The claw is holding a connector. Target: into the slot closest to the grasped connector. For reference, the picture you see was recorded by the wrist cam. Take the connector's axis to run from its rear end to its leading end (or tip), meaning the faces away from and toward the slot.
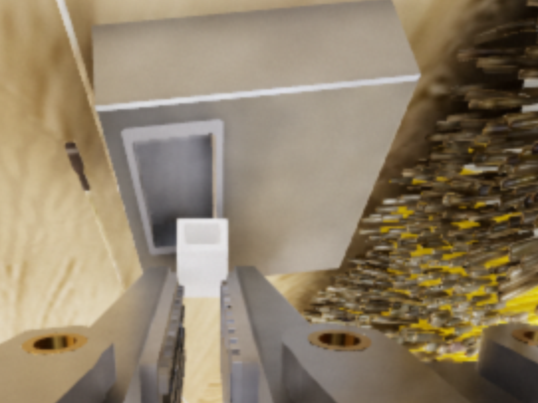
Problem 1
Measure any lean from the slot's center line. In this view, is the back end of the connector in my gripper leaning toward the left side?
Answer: Yes

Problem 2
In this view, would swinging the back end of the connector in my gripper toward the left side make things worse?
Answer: Yes

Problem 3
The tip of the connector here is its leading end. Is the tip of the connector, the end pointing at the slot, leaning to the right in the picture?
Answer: Yes

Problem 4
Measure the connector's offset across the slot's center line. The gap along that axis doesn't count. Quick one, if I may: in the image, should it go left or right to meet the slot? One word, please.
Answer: left

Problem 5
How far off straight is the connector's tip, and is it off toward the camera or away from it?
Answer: 8.3°, toward the camera

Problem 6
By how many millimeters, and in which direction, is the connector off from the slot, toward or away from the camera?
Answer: 13.7 mm away from the camera
